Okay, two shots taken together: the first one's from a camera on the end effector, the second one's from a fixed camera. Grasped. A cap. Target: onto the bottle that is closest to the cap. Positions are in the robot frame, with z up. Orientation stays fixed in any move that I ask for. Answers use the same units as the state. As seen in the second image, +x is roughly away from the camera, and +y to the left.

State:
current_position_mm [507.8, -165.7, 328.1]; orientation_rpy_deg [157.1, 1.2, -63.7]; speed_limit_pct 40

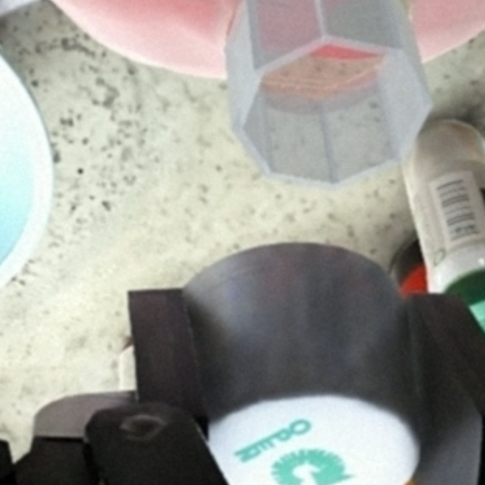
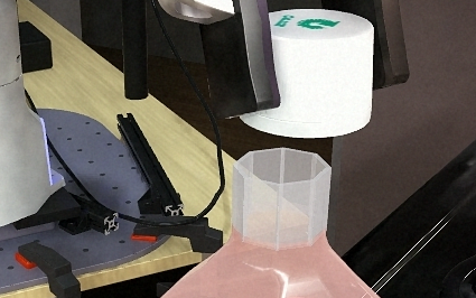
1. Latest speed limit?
40%
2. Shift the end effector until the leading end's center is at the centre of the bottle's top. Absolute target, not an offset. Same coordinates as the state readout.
[526.9, -163.0, 305.6]
